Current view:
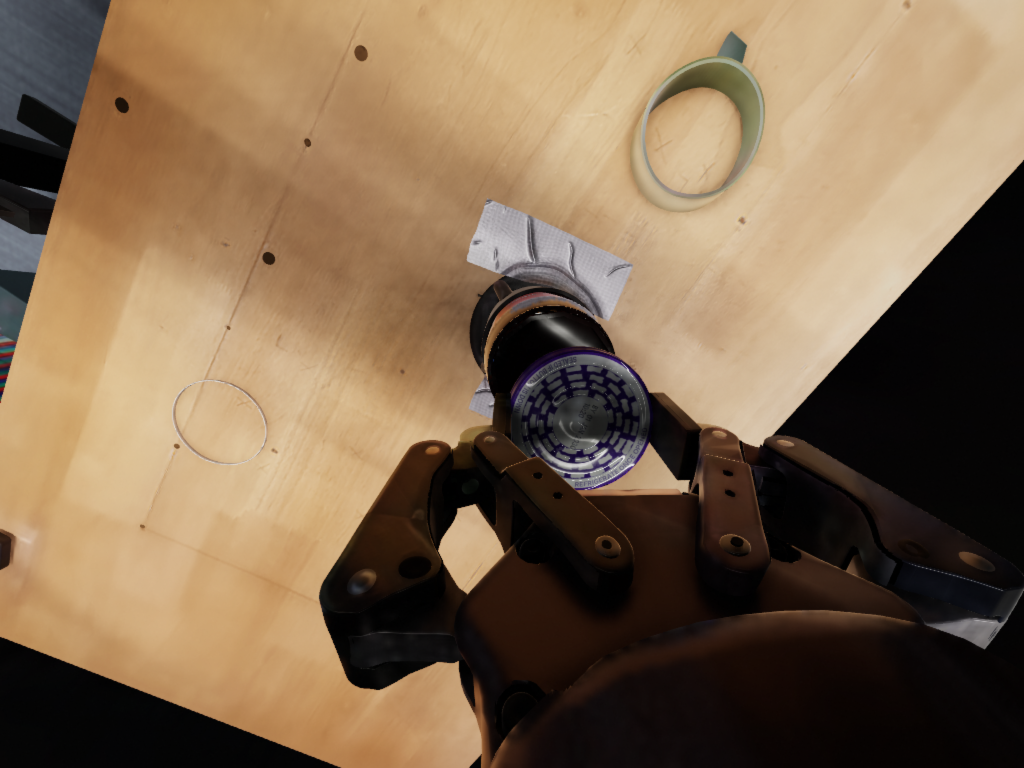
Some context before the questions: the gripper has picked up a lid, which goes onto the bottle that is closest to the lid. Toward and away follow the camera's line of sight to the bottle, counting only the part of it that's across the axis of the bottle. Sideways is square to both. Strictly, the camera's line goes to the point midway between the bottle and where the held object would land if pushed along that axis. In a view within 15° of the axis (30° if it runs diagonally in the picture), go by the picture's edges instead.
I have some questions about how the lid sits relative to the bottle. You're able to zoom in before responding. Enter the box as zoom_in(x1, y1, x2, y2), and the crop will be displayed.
zoom_in(420, 180, 760, 520)
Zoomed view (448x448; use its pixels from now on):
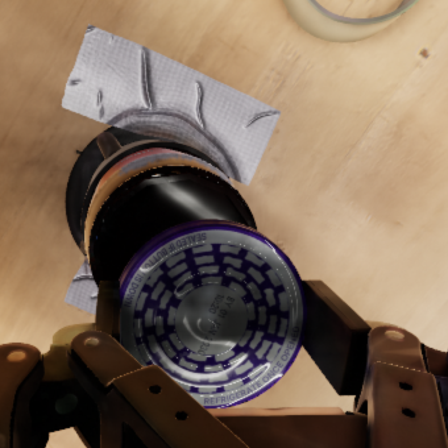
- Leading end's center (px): [206, 313]
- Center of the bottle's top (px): [176, 258]
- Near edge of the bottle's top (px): [139, 182]
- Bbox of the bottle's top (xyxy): [94, 174, 258, 334]
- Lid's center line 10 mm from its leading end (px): [212, 322]
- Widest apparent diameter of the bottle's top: 168 px
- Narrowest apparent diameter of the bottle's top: 158 px
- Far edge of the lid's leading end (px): [245, 391]
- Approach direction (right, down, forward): [-0.01, -0.28, 0.96]
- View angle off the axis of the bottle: 16°
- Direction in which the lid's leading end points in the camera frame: [-0.02, -0.20, 0.98]
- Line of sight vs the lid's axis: 20°
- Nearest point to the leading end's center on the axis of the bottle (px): [179, 264]
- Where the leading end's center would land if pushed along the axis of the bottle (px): [202, 305]
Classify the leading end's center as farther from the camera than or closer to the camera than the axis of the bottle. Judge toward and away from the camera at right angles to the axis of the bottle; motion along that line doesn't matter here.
Farther
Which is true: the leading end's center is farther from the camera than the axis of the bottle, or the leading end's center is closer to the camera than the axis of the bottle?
Farther
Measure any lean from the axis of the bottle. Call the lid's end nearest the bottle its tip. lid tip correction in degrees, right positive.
2
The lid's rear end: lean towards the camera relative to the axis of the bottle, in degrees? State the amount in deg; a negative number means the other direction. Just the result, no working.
4
